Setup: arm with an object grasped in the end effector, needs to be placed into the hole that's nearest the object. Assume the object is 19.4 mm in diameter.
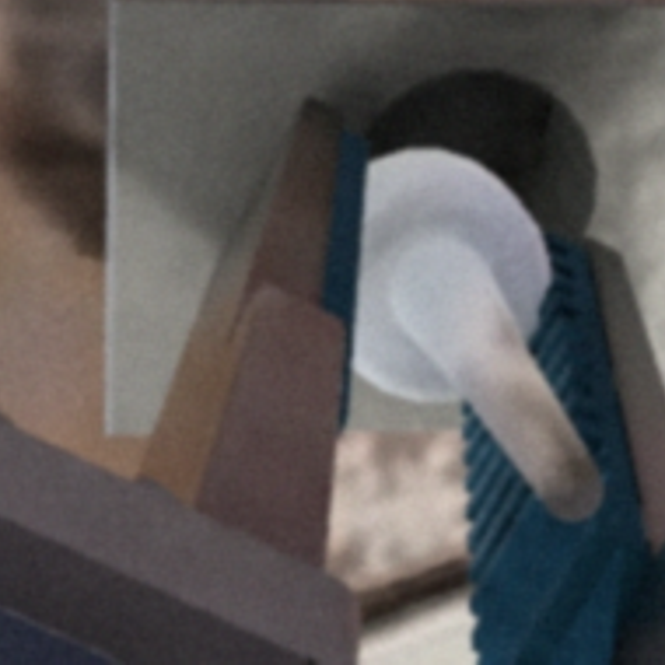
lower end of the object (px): (419, 257)
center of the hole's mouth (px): (474, 189)
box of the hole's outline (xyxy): [350, 69, 597, 306]
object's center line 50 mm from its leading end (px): (509, 393)
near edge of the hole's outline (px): (445, 72)
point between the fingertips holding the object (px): (420, 258)
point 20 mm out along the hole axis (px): (501, 278)
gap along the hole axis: 2 mm
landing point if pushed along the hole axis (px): (417, 247)
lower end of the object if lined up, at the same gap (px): (477, 198)
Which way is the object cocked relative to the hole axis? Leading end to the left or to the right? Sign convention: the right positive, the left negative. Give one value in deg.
-5.0
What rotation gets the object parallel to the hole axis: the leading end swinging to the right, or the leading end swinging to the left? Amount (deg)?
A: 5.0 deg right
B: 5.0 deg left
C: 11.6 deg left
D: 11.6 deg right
A
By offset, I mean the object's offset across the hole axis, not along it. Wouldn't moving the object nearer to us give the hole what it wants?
Yes
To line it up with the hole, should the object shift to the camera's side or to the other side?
the camera's side
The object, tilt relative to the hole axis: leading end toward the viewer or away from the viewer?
away
